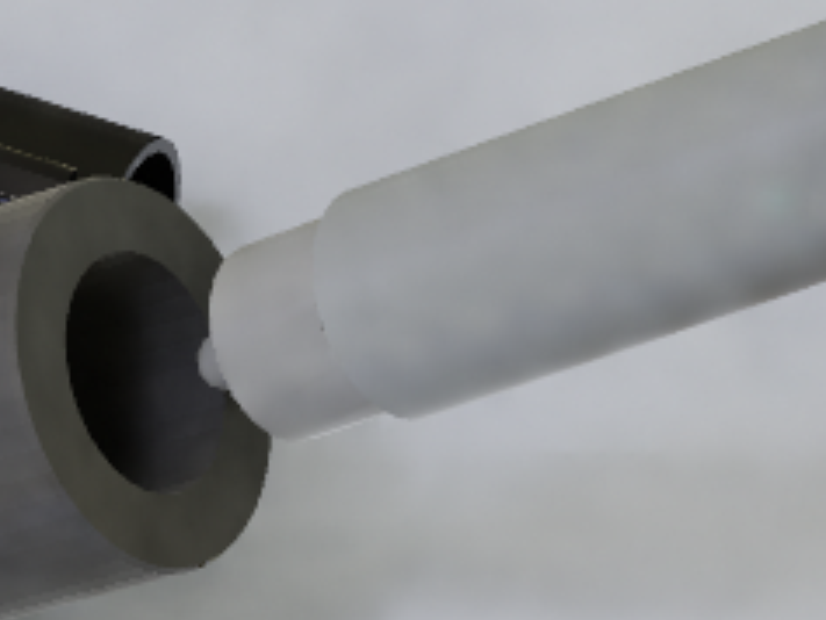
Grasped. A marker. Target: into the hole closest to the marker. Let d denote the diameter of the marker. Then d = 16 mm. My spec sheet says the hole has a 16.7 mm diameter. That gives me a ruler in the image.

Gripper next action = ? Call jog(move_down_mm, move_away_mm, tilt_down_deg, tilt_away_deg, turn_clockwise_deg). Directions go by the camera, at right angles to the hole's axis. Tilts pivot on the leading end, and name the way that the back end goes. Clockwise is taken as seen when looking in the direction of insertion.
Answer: jog(-0.8, -4.4, 2, 1, 0)

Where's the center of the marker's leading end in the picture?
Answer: (204, 367)

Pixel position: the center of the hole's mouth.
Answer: (146, 371)

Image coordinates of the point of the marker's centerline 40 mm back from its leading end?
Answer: (673, 206)

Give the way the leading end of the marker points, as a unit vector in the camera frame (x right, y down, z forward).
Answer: [-0.78, 0.32, 0.53]

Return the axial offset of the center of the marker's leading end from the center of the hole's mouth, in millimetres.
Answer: 2 mm

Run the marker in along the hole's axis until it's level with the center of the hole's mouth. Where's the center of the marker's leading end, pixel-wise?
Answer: (187, 372)
